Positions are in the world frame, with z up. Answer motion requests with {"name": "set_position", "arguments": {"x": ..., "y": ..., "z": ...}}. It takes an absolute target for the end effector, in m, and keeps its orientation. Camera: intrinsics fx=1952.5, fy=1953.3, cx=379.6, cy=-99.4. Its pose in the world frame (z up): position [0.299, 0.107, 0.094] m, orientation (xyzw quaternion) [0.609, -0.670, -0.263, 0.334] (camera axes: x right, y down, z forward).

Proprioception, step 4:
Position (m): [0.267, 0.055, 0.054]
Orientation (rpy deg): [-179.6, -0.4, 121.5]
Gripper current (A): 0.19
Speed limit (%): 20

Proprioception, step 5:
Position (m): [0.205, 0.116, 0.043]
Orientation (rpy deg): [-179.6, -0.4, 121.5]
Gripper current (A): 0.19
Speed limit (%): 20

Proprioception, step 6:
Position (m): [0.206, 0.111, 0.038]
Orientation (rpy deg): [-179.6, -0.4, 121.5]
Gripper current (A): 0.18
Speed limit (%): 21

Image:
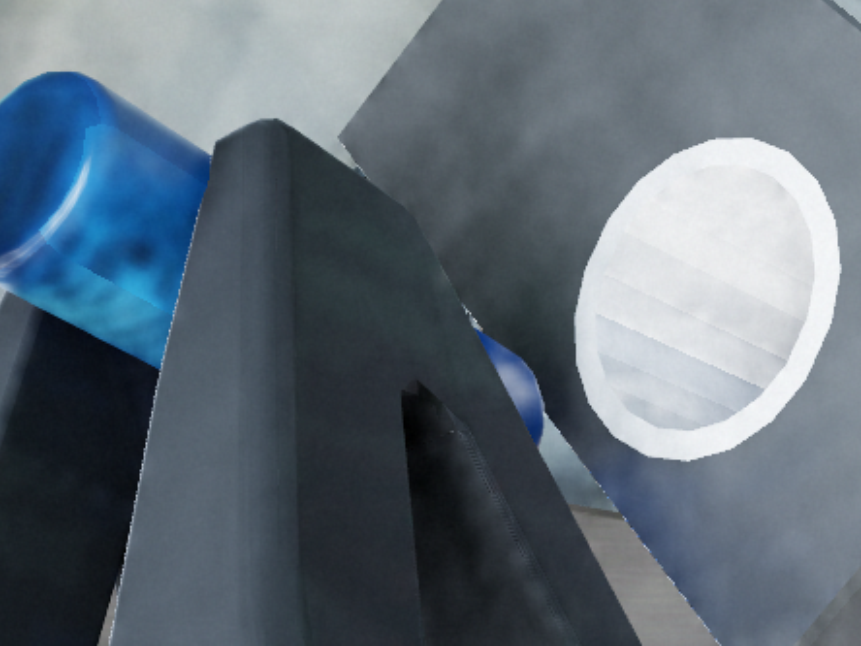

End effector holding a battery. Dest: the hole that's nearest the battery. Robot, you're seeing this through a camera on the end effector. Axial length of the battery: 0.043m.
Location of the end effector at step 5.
[0.205, 0.116, 0.043]

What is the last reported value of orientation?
[-179.6, -0.4, 121.5]

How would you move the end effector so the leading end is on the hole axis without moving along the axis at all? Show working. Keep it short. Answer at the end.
Now at [0.206, 0.111, 0.038]
Move by [0.011, -0.012, -0.003]
x: 0.206 + 0.011 = 0.217
y: 0.111 - 0.012 = 0.099
z: 0.038 - 0.003 = 0.035
Final answer: {"name": "set_position", "arguments": {"x": 0.217, "y": 0.099, "z": 0.035}}
